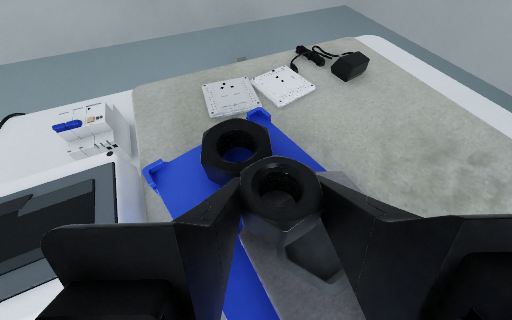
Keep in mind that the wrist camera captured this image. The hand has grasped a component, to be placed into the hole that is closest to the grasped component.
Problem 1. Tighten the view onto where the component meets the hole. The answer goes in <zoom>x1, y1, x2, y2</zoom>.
<zoom>50, 10, 360, 320</zoom>
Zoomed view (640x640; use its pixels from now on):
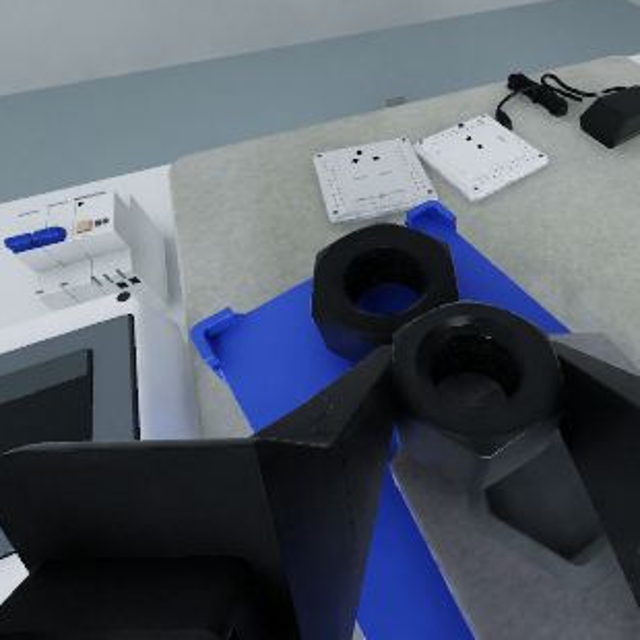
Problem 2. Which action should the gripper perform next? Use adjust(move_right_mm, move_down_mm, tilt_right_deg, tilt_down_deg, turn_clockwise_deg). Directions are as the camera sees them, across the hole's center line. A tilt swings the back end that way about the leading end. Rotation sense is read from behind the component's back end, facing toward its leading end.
adjust(26.1, 13.7, 1, 9, 0)
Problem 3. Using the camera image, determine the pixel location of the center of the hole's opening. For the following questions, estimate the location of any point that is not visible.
(559, 461)
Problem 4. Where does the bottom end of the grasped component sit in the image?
(468, 411)
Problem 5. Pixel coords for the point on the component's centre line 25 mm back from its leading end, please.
(474, 364)
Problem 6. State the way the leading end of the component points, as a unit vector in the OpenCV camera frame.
[0.02, 0.67, 0.74]
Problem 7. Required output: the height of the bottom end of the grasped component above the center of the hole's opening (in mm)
3.6 mm
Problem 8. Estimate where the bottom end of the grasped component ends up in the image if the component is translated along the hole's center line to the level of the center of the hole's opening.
(467, 415)
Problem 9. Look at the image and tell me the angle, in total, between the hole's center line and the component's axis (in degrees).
9 deg
